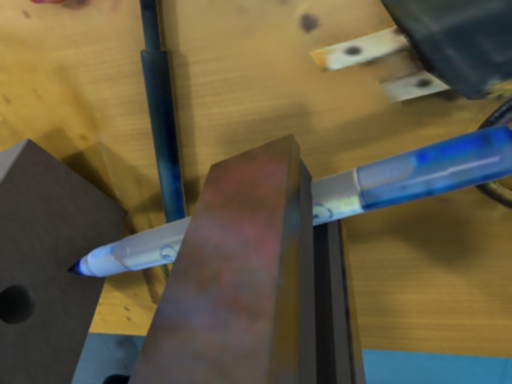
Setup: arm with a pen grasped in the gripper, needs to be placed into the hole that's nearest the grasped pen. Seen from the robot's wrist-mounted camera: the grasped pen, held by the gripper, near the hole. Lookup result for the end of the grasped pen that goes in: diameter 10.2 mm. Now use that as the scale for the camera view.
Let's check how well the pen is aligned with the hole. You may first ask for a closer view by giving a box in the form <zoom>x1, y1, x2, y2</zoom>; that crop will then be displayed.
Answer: <zoom>0, 160, 200, 360</zoom>
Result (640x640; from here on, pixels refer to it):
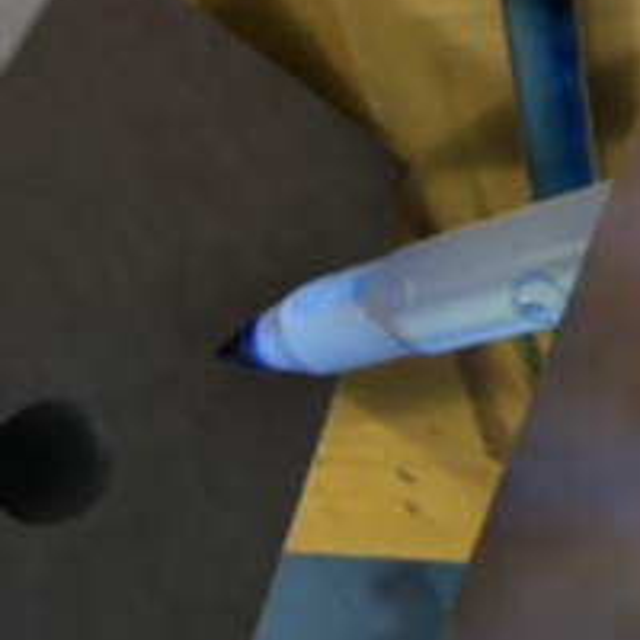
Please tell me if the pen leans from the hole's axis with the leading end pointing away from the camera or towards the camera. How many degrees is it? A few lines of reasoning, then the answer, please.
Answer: Leading end at (216, 356)
30 mm back along its center line: (433, 295)
If it were straight, that would be at (437, 296)
The difference has a component of 3.5 px towards the camera
At about 8.2 px/mm, that's 3.5 / 8.2 = 0.4 mm
Its tail end leans asin(0.4 / 30) = 1° that way, so its leading end points away from the camera
Answer: 1 degree away
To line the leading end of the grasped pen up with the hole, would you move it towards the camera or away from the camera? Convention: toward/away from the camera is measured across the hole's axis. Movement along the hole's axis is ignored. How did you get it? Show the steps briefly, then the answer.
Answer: Leading end at (216, 356), hole at (54, 461)
Gap along the axis ≈ 3.9 mm
Pushed straight in, it lands at (191, 363)
Its miss has a component of 152.7 px away from the camera
Scale that way ≈ 10.36 px/mm
Offset = 152.7 / 10.36 = 14.7 mm
Answer: towards
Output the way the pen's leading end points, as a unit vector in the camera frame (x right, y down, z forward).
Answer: [-0.87, 0.27, 0.42]
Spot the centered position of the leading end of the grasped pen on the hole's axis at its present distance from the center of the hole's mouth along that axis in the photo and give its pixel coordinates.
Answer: (80, 454)
